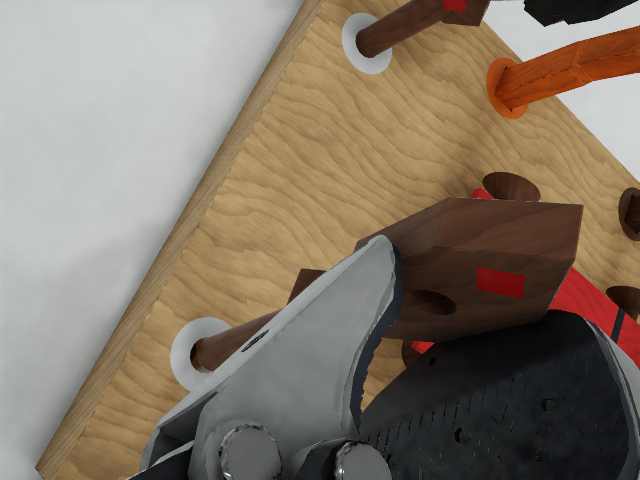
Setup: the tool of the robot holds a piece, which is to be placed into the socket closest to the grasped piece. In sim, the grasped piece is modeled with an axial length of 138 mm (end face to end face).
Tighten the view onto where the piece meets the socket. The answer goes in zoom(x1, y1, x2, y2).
zoom(170, 310, 270, 410)
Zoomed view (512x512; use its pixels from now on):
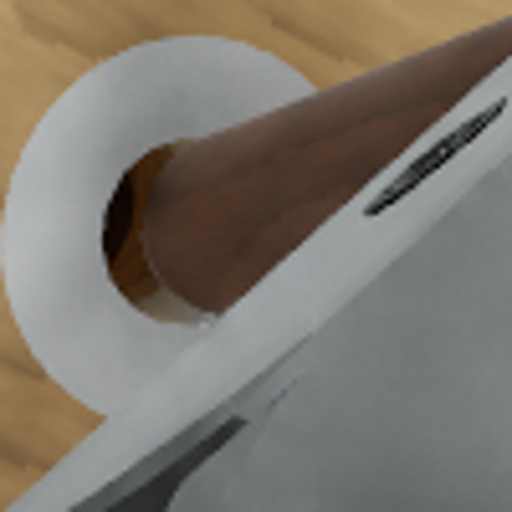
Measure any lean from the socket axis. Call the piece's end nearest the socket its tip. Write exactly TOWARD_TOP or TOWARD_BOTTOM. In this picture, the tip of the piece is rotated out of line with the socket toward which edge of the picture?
TOWARD_BOTTOM
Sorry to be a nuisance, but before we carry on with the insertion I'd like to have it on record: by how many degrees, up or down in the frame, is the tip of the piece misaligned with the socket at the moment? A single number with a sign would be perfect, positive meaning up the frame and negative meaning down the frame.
-11°
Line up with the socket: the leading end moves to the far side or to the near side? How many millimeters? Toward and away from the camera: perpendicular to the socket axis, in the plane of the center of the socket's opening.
Near side, 0.4 mm
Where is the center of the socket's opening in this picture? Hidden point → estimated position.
[189, 231]
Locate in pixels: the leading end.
[207, 232]
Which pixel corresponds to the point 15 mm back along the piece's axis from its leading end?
[305, 199]
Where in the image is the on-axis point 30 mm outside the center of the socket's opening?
[401, 269]
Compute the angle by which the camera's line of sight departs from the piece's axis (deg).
23°
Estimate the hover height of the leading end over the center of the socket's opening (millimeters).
1.8 mm
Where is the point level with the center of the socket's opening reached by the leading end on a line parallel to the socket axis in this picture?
[195, 230]
